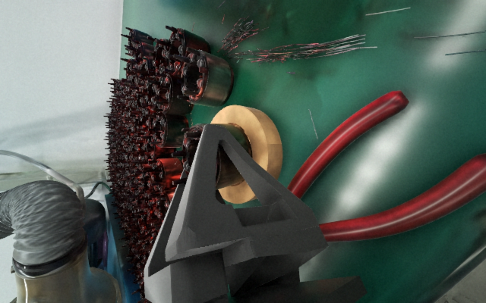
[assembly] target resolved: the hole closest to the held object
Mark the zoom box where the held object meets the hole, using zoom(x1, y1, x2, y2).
zoom(150, 70, 290, 210)
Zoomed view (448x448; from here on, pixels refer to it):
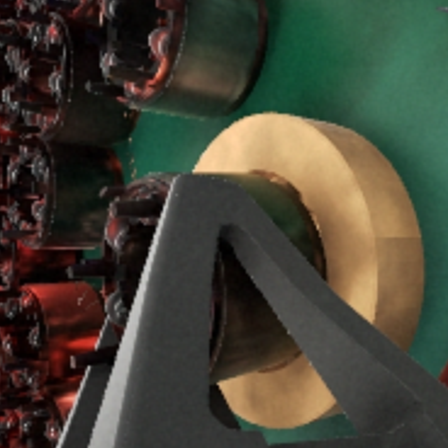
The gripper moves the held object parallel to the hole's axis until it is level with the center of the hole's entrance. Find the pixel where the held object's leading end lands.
(271, 268)
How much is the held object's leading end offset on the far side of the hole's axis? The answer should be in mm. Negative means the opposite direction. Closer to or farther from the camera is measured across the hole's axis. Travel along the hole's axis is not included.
-7.5
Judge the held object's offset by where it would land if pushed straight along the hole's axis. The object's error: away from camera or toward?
Toward the camera.
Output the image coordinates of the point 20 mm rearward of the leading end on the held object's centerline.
(197, 278)
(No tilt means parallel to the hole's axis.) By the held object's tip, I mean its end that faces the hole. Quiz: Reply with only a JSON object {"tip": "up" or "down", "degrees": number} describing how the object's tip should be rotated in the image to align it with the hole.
{"tip": "down", "degrees": 4}
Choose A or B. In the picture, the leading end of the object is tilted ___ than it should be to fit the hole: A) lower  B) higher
B
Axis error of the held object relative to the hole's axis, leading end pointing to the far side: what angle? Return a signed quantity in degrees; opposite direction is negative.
-1
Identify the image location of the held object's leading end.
(263, 269)
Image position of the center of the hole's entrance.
(253, 271)
